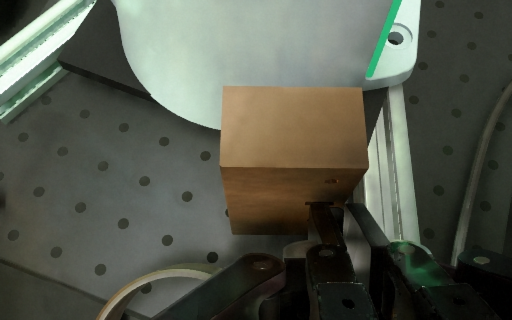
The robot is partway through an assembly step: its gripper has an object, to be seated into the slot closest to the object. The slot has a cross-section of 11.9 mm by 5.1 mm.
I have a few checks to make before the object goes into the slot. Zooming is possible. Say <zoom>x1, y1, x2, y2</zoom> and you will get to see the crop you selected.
<zoom>280, 150, 380, 250</zoom>
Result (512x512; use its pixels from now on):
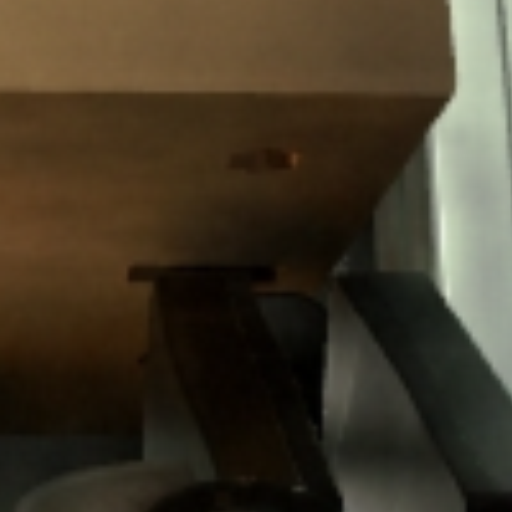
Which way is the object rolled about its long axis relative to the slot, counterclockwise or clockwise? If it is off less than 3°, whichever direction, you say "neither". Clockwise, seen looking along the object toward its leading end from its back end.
Counterclockwise
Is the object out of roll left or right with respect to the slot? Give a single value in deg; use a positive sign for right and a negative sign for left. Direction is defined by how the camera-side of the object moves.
-7
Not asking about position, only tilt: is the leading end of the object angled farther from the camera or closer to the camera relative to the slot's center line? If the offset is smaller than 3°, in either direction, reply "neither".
neither
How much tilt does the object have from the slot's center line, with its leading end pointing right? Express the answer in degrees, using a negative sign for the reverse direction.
0
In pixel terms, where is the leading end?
(273, 295)
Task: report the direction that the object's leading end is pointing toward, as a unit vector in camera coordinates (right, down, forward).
[0.01, -0.93, 0.36]
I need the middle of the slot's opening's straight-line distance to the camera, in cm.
17.9 cm
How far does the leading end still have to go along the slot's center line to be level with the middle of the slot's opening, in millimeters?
2.0 mm
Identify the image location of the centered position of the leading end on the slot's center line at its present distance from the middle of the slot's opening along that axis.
(205, 298)
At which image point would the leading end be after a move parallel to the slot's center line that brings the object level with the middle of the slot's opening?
(271, 270)
